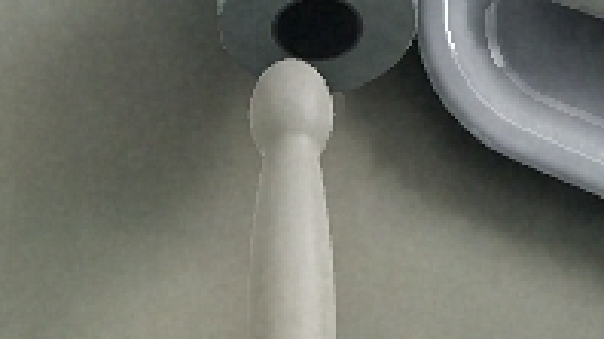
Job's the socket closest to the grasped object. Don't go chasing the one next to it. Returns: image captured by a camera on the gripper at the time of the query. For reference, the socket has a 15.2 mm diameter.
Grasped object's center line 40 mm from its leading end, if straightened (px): (292, 276)
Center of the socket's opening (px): (317, 29)

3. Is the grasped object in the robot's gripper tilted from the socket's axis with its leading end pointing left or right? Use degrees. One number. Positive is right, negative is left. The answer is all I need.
0

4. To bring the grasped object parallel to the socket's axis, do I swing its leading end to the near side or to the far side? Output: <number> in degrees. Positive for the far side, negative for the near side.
-1

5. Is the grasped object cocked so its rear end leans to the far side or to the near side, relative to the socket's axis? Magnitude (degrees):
Near side, 1 degree
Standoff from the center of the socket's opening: 10 mm
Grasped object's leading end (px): (291, 67)

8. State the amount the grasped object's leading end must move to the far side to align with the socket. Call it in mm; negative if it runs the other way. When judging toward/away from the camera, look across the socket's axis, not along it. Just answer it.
3

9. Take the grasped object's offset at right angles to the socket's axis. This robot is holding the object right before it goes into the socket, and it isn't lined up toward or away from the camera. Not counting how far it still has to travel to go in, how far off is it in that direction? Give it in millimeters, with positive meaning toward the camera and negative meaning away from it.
+3 mm
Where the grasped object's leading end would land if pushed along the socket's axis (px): (291, 17)
